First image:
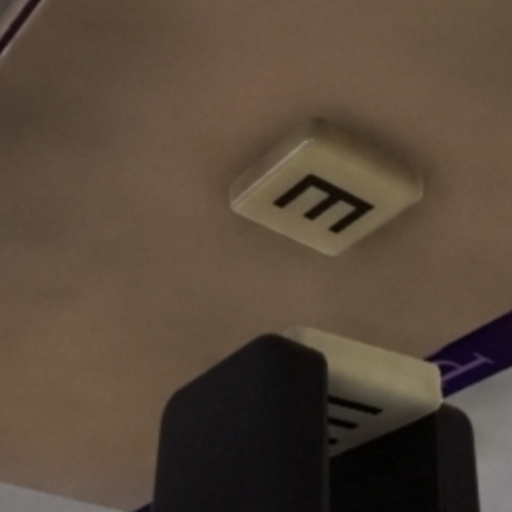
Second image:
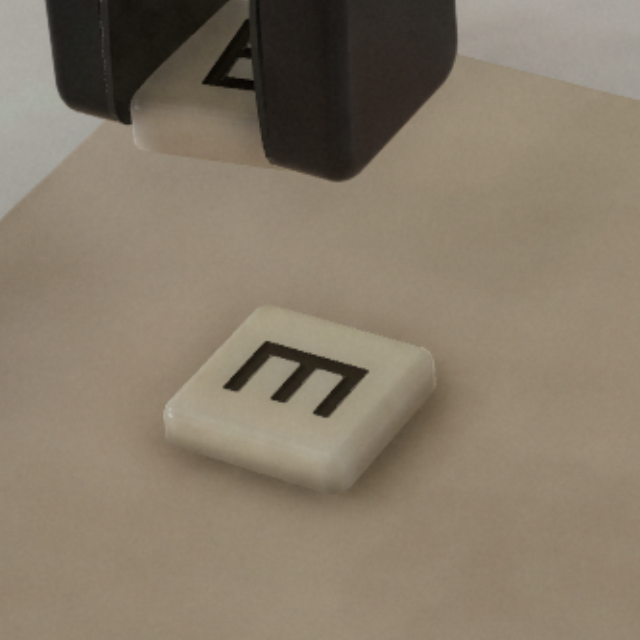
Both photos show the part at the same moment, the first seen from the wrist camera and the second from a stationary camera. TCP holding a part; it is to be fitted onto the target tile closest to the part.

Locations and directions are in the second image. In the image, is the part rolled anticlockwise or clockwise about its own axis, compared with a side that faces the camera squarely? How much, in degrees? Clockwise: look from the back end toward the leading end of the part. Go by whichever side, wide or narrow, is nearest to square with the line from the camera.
clockwise, 23°

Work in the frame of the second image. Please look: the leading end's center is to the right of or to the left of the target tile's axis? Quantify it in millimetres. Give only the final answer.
left, 1 mm

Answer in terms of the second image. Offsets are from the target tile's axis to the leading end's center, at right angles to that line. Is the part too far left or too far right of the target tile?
left

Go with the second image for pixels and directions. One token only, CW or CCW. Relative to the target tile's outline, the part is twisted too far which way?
CCW

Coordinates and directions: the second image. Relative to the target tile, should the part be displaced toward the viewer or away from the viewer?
Toward the viewer

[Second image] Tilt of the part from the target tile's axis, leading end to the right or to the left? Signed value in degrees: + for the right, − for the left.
1

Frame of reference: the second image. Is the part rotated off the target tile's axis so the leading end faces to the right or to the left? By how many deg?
right, 1°
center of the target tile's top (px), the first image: (326,204)
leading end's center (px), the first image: (327,379)
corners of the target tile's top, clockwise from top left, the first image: (223,211), (315,135), (429,197), (334,261)
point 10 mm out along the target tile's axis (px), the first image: (327,267)
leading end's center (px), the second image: (270,105)
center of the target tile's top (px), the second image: (298,377)
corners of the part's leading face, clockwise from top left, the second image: (209,36), (409,61), (336,180), (128,150)
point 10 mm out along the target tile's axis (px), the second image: (292,290)
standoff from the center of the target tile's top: 28 mm
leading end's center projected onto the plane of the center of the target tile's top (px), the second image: (290,356)
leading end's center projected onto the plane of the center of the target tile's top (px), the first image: (324,188)

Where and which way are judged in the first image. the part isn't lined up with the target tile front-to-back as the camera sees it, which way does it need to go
back, away from the camera

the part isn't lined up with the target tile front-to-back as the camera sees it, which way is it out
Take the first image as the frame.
forward, toward the camera
